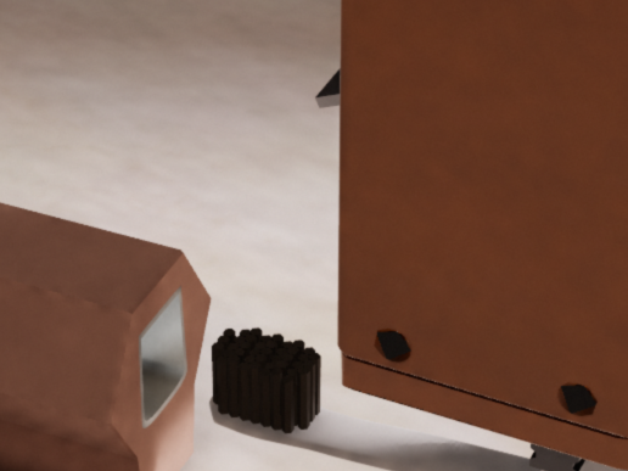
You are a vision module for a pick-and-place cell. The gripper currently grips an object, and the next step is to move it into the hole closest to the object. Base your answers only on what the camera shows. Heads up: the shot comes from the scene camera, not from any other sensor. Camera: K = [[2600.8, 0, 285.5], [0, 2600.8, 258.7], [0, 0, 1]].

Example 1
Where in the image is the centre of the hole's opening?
(162, 358)
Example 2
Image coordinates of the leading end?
(213, 370)
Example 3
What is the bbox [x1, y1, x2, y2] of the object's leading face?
[204, 326, 223, 412]
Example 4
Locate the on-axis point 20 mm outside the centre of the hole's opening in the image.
(257, 385)
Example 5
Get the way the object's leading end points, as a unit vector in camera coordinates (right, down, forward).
[-0.90, -0.25, 0.35]
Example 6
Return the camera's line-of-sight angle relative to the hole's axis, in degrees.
67°
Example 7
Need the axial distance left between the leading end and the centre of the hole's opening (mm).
12 mm
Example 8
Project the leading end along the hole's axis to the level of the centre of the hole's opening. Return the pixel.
(155, 354)
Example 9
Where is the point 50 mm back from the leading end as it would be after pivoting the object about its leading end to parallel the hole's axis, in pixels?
(461, 440)
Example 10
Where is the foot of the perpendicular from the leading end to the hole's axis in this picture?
(219, 374)
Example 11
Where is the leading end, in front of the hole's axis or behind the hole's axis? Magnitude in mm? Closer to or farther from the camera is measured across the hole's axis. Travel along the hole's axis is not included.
in front, 4 mm
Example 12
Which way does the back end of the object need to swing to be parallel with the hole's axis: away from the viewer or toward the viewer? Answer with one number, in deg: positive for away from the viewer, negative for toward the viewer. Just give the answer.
0
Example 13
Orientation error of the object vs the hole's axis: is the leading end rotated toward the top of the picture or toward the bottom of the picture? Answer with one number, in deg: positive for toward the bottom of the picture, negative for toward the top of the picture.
-1
